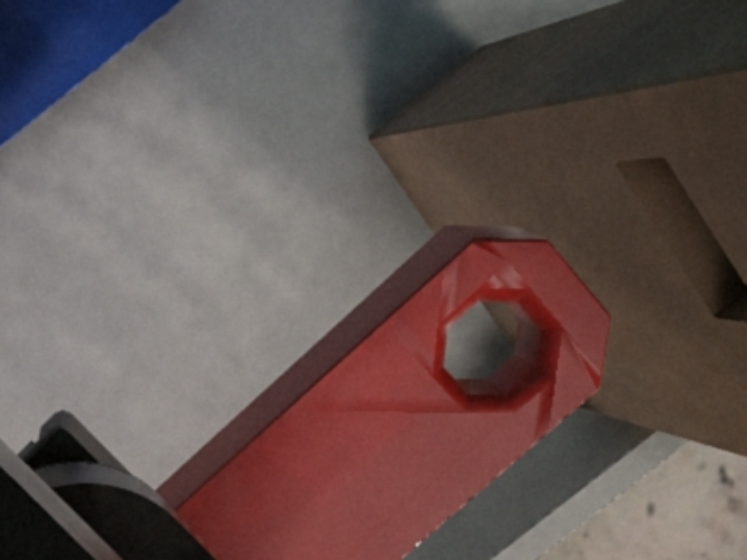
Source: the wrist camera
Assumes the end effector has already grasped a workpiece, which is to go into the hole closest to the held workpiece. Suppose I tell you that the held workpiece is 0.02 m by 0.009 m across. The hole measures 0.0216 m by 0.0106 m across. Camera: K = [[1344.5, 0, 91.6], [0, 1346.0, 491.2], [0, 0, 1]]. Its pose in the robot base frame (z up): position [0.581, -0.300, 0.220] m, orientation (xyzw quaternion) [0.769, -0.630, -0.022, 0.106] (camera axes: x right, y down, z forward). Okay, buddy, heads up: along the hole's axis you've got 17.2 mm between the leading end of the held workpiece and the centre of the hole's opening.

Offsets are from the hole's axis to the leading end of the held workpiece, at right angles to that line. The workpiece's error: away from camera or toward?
Toward the camera.
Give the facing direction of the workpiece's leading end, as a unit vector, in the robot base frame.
[0.82, -0.55, 0.13]
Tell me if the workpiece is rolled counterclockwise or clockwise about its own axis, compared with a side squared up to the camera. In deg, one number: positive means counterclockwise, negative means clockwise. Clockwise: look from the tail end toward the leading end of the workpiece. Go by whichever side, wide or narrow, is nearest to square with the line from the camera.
-22
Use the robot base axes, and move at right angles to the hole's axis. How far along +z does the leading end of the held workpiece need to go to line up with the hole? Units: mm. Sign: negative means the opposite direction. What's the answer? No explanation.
-12.7
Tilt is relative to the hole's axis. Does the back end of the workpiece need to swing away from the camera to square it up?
No
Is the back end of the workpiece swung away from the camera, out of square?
Yes
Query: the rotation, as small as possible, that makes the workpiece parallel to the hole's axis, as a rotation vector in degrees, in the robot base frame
[5, 6, -6]
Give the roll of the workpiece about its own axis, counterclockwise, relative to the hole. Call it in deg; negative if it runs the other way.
-3
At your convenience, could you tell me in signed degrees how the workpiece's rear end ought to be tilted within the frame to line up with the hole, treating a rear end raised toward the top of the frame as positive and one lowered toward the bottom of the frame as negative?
+3°
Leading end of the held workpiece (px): (562, 270)
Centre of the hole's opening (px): (690, 241)
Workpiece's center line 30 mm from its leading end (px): (327, 478)
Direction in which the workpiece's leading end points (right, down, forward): [0.72, -0.67, -0.19]
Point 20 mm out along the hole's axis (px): (541, 358)
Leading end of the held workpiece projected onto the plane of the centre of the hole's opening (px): (705, 157)
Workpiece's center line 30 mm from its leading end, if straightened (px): (316, 463)
